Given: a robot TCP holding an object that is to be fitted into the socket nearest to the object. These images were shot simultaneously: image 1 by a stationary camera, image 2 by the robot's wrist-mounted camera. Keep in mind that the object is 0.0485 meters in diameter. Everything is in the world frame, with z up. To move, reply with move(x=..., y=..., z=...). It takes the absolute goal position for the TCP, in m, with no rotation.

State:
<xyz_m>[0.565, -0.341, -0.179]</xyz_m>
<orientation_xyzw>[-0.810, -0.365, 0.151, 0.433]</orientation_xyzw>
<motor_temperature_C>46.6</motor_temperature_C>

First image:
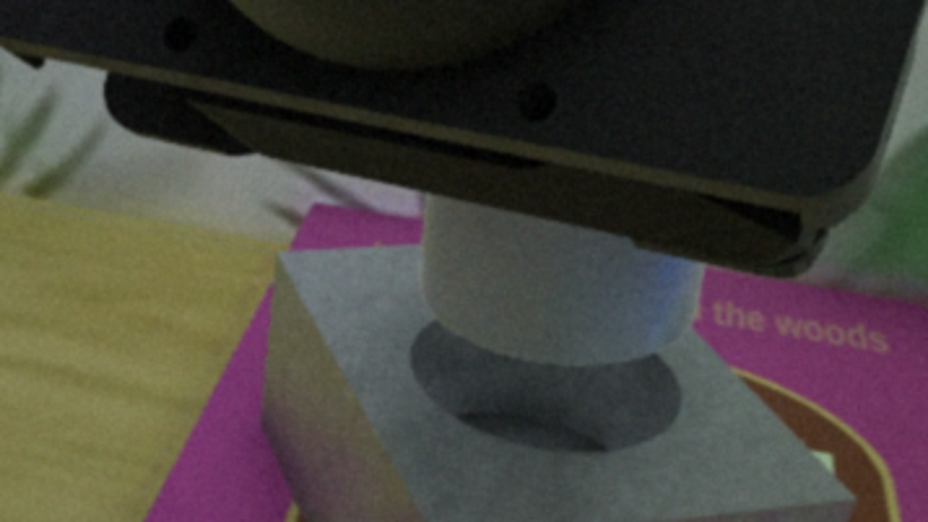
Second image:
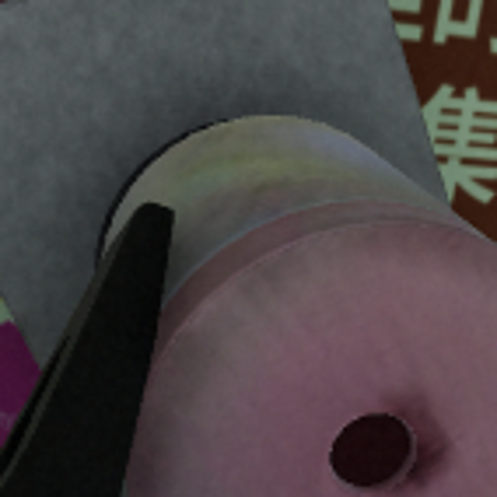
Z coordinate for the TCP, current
-0.179 m
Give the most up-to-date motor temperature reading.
46.6 C
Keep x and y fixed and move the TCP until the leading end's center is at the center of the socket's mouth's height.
move(x=0.565, y=-0.341, z=-0.193)
